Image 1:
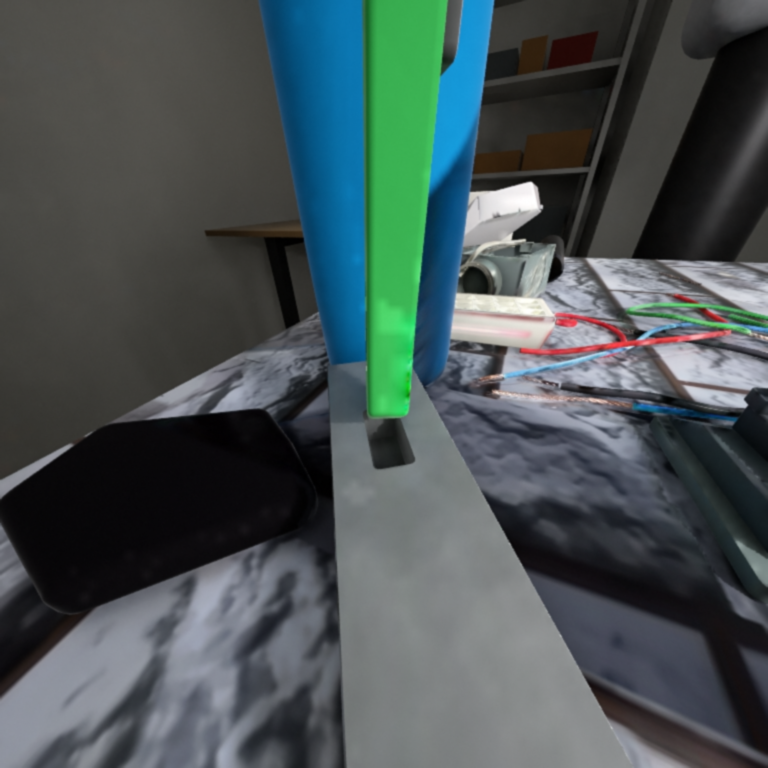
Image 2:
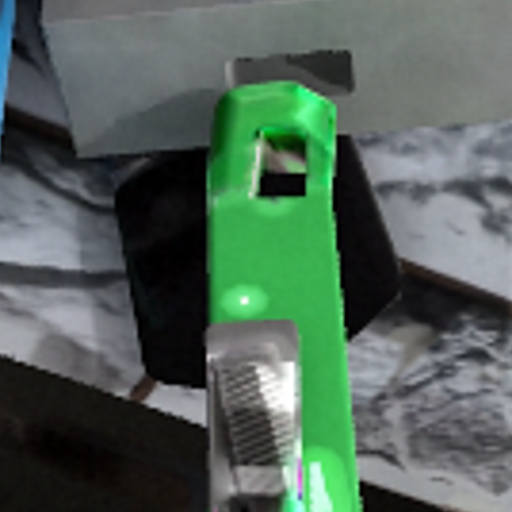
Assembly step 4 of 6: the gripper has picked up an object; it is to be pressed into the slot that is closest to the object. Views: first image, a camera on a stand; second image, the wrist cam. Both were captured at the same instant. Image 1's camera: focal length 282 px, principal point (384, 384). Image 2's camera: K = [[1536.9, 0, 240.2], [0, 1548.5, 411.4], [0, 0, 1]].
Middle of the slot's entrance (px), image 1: (386, 433)
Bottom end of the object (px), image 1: (384, 409)
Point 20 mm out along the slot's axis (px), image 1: (384, 379)
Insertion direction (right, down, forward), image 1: [0.03, 0.83, 0.55]
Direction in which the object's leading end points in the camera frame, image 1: [-0.03, 0.83, 0.55]
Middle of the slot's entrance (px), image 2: (290, 77)
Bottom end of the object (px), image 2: (272, 99)
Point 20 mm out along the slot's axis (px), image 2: (290, 141)
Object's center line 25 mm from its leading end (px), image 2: (272, 177)
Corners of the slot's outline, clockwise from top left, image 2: (223, 60), (351, 48), (355, 93), (231, 104)
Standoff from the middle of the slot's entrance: 6.8 mm
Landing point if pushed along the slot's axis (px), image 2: (272, 77)
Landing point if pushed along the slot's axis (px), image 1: (384, 425)
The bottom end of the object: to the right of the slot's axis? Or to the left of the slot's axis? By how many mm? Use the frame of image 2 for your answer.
3.8 mm left
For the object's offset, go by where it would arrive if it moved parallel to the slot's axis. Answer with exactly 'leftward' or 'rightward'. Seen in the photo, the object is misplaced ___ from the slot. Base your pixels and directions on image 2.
leftward
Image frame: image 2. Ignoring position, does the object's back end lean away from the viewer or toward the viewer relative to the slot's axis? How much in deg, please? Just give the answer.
3 deg toward
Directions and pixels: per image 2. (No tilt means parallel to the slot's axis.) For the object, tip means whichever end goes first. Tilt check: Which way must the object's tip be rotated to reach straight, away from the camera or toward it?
The tip must be rotated 3° toward the camera.
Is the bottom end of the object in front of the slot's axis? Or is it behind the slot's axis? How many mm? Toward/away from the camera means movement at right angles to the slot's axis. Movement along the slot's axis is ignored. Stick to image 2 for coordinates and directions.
0.1 mm behind
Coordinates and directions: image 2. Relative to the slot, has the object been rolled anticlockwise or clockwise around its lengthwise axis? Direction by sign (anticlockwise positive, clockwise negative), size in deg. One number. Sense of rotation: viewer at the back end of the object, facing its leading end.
-6
